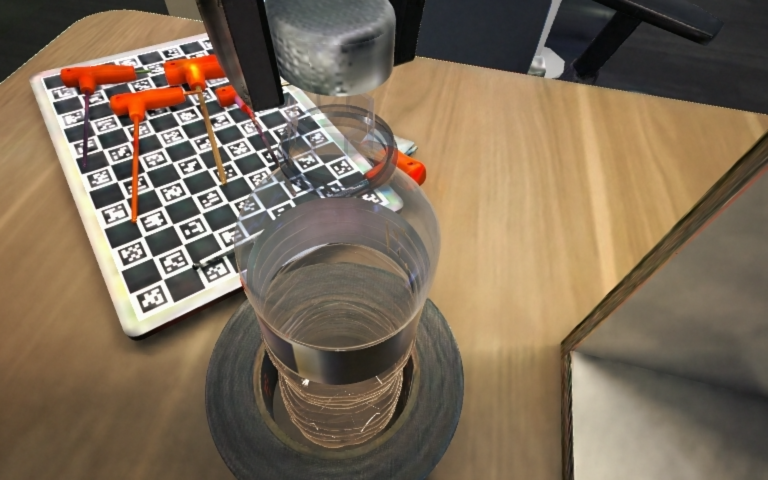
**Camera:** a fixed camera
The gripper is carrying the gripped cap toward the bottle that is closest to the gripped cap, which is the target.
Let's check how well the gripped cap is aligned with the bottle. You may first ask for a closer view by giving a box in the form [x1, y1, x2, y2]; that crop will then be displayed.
[250, 0, 470, 220]
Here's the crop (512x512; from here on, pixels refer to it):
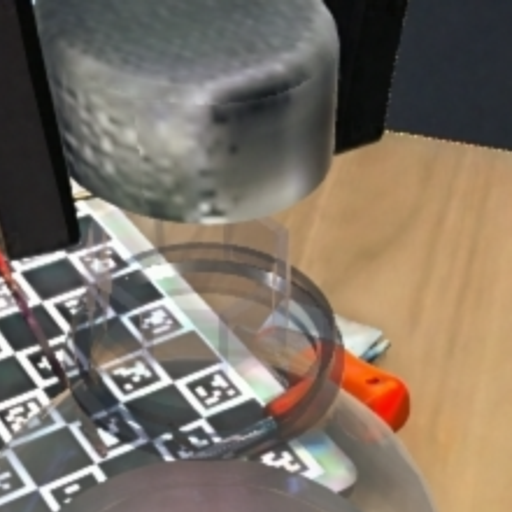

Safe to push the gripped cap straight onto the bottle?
No. Shift the gripped cap 3 mm to the near side. Then slide it straight on.

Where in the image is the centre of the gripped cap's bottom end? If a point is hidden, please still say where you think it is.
(193, 135)

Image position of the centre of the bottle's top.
(187, 251)

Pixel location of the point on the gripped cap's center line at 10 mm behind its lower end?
(192, 27)

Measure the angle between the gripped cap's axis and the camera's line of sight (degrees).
58

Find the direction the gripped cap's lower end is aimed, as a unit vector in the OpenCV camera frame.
[-0.09, 0.57, 0.81]

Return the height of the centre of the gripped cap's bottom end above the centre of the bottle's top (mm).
10

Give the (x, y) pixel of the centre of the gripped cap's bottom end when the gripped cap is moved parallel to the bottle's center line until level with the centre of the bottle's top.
(195, 229)
